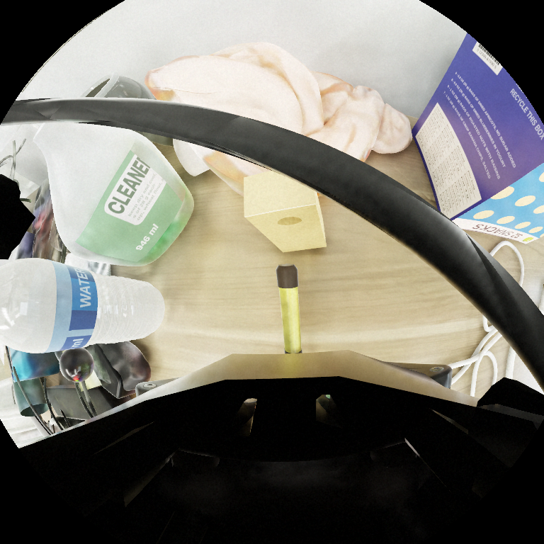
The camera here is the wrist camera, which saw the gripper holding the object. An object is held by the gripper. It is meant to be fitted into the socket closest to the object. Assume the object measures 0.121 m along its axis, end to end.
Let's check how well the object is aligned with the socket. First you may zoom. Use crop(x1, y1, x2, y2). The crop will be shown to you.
crop(220, 190, 380, 350)
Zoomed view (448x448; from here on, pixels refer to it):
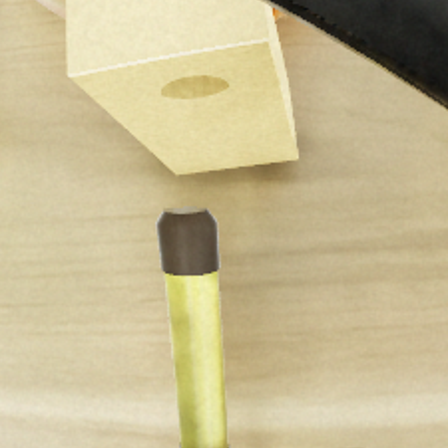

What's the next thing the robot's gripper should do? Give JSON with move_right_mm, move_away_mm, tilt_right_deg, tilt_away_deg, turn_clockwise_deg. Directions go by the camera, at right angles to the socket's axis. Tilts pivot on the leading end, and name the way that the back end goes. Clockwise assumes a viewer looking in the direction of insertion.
{"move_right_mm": 4.2, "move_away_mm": -2.7, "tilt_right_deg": 2, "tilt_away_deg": -22, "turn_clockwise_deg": 0}

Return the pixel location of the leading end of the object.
(184, 210)

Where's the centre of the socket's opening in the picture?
(193, 87)

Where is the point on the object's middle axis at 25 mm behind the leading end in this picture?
(188, 317)

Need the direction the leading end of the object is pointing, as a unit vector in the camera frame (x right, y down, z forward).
[-0.05, -0.98, -0.21]

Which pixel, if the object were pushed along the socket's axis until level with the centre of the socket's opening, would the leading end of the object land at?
(175, 93)

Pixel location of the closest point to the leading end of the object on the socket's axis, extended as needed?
(204, 206)
